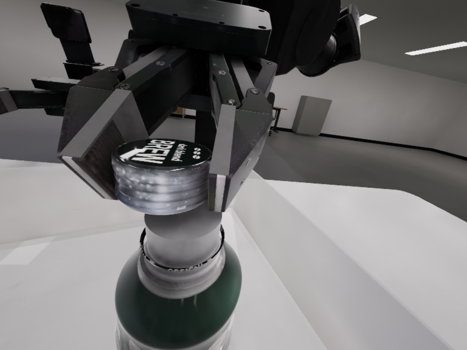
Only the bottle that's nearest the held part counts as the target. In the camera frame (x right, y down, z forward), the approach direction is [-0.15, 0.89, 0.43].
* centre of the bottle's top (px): (185, 211)
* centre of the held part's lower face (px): (168, 189)
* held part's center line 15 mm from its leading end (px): (168, 156)
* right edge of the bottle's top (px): (221, 209)
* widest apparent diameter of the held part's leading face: 96 px
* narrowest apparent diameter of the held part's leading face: 46 px
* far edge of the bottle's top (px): (184, 191)
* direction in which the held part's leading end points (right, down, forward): [-0.14, 0.90, 0.42]
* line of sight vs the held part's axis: 60 degrees
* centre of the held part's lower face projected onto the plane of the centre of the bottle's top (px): (169, 206)
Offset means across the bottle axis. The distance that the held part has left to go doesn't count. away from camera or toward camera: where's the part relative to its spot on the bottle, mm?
away from camera, 3.8 mm
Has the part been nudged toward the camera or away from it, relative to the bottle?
Away from it
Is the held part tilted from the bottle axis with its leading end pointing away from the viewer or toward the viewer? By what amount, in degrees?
toward, 1 degree
